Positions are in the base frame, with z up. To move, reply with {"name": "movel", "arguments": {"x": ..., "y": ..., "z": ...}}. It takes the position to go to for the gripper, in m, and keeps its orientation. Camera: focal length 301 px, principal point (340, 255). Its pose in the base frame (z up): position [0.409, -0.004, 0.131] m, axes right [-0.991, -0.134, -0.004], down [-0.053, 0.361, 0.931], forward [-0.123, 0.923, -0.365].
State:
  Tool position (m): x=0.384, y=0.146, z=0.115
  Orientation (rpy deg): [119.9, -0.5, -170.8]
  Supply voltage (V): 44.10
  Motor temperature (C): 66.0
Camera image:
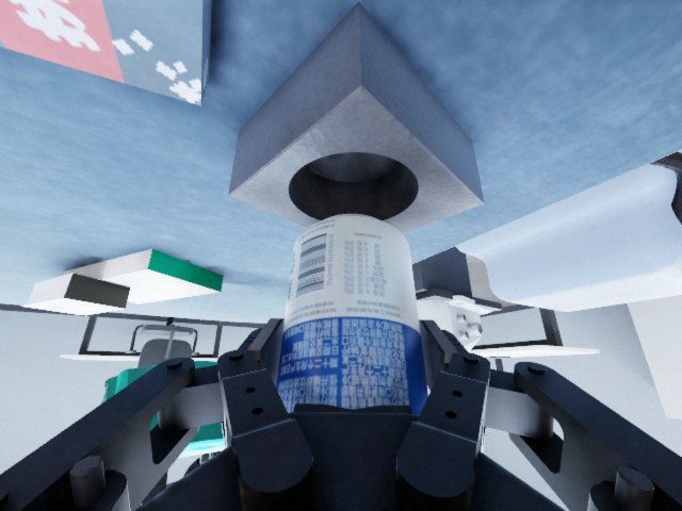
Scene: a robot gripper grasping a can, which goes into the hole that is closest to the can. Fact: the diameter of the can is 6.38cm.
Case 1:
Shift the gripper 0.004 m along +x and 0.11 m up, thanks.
{"name": "movel", "arguments": {"x": 0.388, "y": 0.146, "z": 0.225}}
